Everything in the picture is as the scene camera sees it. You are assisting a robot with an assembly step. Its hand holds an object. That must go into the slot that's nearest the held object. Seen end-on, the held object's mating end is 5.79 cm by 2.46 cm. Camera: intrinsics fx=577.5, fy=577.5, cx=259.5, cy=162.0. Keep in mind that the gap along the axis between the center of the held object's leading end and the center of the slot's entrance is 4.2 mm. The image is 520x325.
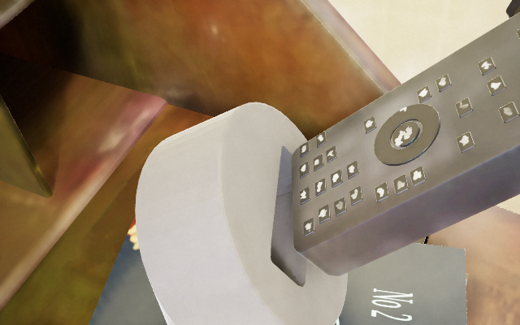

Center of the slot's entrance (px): (292, 213)
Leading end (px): (308, 213)
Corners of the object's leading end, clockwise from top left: (289, 154), (320, 181), (328, 279), (292, 252)
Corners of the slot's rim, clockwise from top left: (282, 143), (311, 177), (304, 291), (269, 259)
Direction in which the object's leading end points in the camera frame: [-0.75, 0.46, 0.47]
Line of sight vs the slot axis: 63 degrees
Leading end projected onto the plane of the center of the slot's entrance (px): (299, 215)
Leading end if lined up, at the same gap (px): (301, 211)
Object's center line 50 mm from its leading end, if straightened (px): (423, 178)

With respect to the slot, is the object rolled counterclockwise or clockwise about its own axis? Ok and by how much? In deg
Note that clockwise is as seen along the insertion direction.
0 degrees

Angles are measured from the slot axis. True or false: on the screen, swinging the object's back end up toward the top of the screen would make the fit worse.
True

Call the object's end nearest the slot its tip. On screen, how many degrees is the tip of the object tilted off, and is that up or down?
10°, down

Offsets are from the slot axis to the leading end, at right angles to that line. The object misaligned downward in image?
Yes

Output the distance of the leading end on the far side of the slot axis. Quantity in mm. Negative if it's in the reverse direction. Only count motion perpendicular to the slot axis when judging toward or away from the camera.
+5.2

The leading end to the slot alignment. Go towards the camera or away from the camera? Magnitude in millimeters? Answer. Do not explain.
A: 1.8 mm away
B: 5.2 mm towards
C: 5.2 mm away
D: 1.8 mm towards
B

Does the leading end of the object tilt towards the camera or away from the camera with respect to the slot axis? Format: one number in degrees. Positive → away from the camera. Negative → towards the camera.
+1
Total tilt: 10 degrees
